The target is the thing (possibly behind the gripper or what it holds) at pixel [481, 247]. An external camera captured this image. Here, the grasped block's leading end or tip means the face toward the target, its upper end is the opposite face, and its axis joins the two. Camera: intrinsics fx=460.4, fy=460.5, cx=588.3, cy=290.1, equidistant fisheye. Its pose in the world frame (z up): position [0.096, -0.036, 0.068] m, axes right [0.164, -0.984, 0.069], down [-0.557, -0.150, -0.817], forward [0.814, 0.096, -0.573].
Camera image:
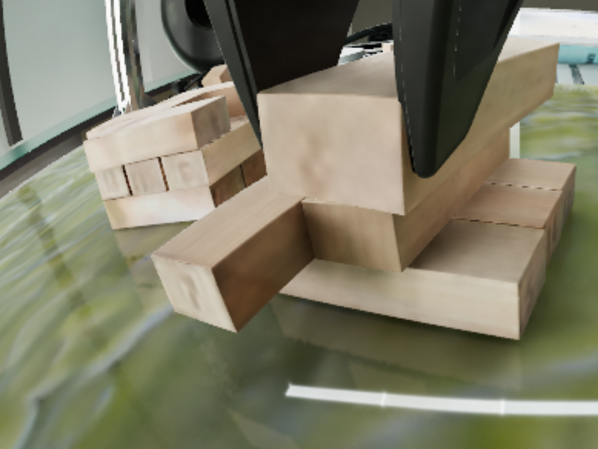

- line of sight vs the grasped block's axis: 74 degrees
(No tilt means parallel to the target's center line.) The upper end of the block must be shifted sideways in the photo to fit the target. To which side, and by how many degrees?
Left, 4°
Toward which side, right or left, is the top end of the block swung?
right
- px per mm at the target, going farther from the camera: 2.2
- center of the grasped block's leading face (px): (448, 125)
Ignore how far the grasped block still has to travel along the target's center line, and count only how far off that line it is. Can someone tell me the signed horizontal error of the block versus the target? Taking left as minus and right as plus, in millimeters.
-5.5 mm
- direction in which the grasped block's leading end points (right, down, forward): [-0.14, 0.80, 0.58]
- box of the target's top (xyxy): [406, 217, 548, 285]
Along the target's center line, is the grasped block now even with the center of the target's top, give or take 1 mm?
no
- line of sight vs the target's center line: 60 degrees
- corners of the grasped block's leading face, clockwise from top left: (269, 192), (469, 86), (553, 96), (405, 217)
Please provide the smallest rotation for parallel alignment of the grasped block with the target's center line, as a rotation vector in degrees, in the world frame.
[-4, 0, 0]
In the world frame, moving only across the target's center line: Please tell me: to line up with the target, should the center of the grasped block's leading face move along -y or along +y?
-y
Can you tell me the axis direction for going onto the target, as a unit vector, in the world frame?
[0.00, 0.00, -1.00]
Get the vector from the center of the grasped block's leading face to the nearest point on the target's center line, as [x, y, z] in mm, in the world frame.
[2.0, -5.1, 0.0]
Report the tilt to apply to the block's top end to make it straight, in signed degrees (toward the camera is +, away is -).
-2°
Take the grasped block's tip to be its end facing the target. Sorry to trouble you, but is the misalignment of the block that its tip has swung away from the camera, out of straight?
Yes
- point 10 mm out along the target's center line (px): (479, 206)
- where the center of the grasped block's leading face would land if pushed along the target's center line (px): (456, 248)
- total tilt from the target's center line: 4 degrees
